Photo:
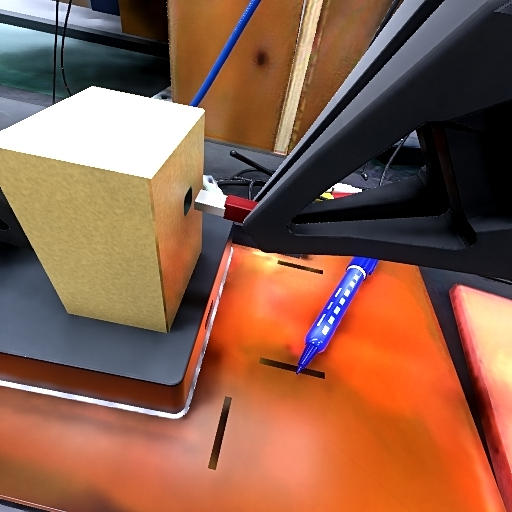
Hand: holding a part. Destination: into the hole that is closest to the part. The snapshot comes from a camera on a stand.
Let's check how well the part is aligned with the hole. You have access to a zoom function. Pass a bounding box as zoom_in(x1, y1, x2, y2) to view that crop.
zoom_in(150, 150, 270, 270)
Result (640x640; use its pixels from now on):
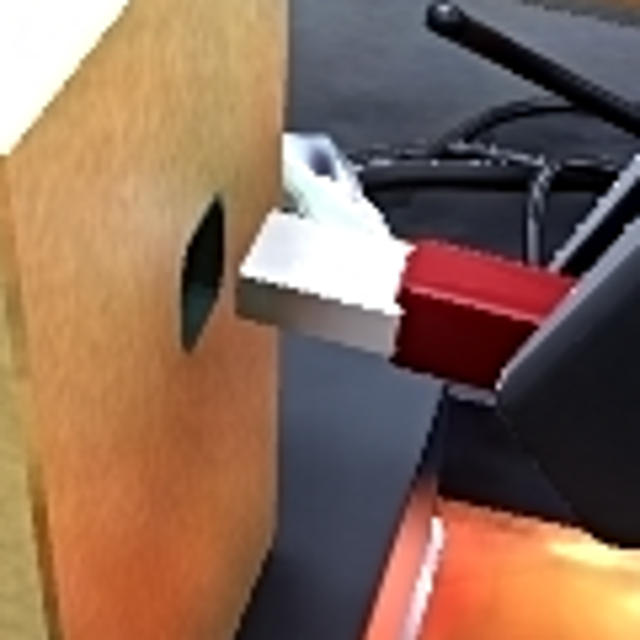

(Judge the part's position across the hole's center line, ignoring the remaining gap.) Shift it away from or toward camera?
Toward

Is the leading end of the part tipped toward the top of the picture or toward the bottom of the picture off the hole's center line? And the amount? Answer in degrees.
3° up

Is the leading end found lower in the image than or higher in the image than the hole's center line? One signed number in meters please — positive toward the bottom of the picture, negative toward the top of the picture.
-0.0013

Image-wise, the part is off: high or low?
High

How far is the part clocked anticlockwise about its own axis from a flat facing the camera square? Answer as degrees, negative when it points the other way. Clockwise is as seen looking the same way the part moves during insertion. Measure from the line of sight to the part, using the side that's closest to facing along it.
35
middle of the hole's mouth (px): [203, 273]
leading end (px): [252, 261]
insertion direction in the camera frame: [-0.98, -0.20, -0.01]
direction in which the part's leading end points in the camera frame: [-0.97, -0.24, -0.05]
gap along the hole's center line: 0.0025 m
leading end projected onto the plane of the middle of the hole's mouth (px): [214, 254]
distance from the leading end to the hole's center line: 0.0024 m
